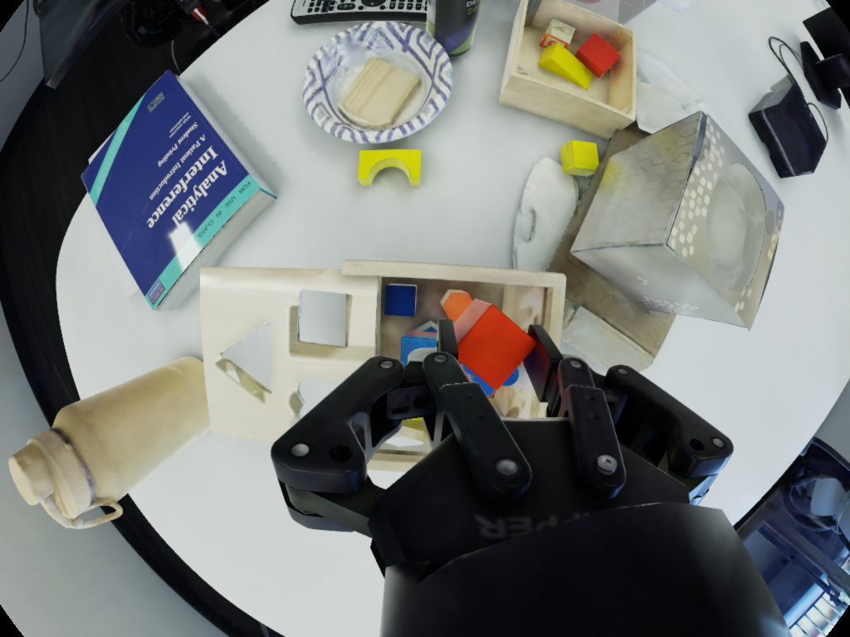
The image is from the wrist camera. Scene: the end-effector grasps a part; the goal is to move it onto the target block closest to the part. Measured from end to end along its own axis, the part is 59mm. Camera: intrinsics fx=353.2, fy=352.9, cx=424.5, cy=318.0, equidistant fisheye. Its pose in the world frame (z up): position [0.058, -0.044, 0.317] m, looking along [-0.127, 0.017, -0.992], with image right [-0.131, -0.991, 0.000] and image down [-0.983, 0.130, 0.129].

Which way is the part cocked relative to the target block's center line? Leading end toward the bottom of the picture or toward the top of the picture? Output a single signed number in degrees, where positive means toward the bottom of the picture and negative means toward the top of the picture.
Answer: 2
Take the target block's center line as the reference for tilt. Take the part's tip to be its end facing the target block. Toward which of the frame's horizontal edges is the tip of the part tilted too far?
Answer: Toward the bottom edge
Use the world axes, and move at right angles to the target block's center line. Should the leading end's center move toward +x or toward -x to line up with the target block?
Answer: +x
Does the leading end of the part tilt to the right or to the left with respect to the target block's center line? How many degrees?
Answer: 0 deg
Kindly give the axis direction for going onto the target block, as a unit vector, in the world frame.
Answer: [0.00, 0.00, -1.00]
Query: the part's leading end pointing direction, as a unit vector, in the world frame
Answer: [-0.03, 0.00, -1.00]
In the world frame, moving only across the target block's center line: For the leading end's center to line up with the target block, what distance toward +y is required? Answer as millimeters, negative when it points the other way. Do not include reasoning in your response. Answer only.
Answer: 3
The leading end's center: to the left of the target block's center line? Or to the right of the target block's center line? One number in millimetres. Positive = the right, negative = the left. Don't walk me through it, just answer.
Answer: 4
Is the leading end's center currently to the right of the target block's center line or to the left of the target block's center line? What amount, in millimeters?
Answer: Right, 4 mm
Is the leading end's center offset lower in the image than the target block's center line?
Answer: Yes
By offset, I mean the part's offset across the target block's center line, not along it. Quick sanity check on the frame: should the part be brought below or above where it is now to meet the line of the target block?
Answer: Above
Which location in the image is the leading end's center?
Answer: (477, 330)
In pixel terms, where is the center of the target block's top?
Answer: (459, 307)
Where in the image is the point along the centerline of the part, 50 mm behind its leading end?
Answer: (493, 344)
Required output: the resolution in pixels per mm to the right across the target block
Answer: 1.2
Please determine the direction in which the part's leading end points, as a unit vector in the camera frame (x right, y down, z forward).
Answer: [0.00, -0.10, 0.99]
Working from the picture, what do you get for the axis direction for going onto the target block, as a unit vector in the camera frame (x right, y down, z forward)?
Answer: [0.00, -0.13, 0.99]
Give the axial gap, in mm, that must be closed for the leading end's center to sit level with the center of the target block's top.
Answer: Hard to tell from nearly end-on: about 68 to 98 mm. A side view would settle it.
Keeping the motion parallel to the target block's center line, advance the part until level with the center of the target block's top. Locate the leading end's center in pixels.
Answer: (464, 315)
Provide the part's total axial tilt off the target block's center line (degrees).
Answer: 2 deg
